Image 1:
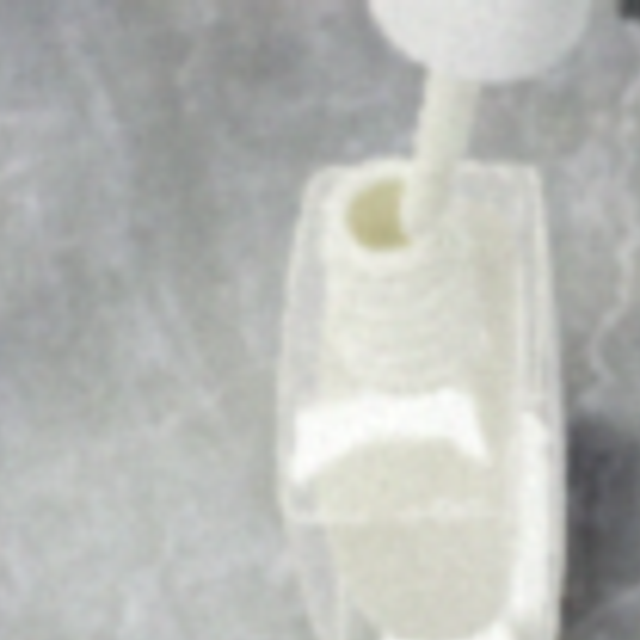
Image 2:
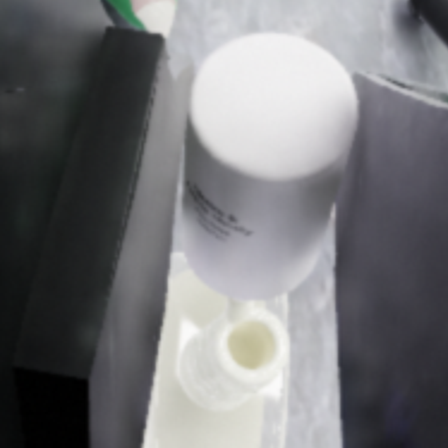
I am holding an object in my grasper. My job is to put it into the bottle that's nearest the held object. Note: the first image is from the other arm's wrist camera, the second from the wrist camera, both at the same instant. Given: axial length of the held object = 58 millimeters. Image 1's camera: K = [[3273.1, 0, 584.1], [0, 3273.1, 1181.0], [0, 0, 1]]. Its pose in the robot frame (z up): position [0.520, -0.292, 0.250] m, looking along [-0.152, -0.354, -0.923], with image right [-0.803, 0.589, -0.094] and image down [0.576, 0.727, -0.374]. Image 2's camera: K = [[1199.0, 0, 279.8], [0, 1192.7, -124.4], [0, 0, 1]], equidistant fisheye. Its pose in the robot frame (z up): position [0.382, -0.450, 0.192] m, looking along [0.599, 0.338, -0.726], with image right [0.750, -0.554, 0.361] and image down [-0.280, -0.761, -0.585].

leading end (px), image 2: (237, 316)
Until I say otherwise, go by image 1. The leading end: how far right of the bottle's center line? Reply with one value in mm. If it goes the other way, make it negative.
+2.0
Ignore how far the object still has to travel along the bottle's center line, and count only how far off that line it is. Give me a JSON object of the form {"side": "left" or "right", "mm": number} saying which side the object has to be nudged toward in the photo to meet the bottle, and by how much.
{"side": "left", "mm": 2.0}
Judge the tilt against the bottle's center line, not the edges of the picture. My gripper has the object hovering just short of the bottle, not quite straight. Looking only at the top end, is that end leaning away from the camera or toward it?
Toward the camera.
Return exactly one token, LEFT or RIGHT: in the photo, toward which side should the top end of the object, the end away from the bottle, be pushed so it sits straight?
LEFT
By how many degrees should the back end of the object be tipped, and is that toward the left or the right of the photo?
16°, toward the left.
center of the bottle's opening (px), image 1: (389, 213)
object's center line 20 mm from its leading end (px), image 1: (460, 58)
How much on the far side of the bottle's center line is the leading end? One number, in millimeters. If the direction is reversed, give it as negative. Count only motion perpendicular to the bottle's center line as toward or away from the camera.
-3.6
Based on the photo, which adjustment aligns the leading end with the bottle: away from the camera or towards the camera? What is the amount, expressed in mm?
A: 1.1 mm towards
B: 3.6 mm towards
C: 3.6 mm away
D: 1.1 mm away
C
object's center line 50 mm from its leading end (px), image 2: (266, 143)
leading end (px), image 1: (419, 230)
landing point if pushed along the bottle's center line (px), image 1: (423, 244)
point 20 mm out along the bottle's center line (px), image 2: (310, 300)
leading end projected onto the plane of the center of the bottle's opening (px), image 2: (233, 319)
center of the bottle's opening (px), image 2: (252, 344)
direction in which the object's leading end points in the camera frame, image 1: [-0.19, 0.34, 0.92]
